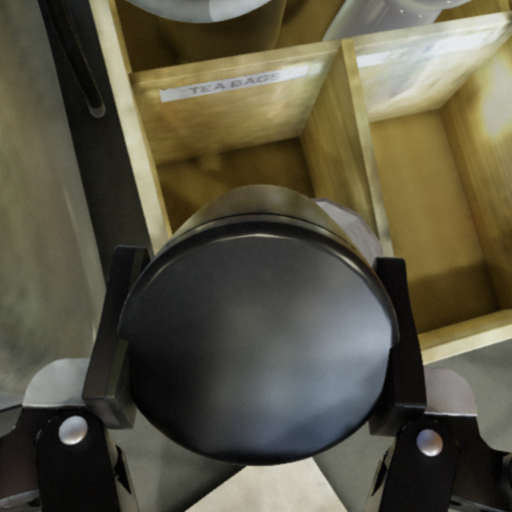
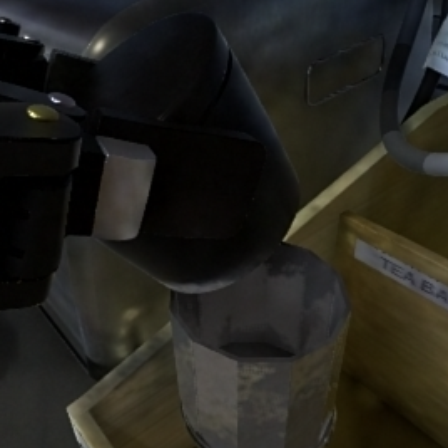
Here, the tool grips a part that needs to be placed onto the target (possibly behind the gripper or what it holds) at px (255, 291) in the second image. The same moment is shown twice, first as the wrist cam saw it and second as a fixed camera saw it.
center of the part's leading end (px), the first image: [262, 265]
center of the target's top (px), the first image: [315, 269]
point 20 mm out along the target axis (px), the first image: [329, 259]
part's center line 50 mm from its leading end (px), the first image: [262, 354]
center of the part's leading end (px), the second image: [220, 221]
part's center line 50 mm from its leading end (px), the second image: [114, 99]
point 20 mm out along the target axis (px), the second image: [256, 235]
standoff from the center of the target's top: 13 mm
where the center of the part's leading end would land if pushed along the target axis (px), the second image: [221, 253]
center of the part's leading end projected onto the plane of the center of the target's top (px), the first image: [258, 271]

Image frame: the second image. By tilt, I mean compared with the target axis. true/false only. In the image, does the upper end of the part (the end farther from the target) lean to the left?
true

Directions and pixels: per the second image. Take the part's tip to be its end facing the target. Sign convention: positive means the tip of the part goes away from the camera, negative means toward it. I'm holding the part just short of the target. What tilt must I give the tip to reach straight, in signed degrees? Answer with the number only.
-10

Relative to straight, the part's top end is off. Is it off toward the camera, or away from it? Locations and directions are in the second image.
toward

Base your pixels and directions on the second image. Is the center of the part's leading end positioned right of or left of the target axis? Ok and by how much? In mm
left, 10 mm

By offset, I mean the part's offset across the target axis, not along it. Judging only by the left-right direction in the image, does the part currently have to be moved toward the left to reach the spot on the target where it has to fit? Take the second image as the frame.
No

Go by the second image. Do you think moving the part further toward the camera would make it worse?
No

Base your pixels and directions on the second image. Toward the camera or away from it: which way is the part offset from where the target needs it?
Away

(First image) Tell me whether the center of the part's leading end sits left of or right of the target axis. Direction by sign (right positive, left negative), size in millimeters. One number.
-19

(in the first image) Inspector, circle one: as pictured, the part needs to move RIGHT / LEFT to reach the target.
Right
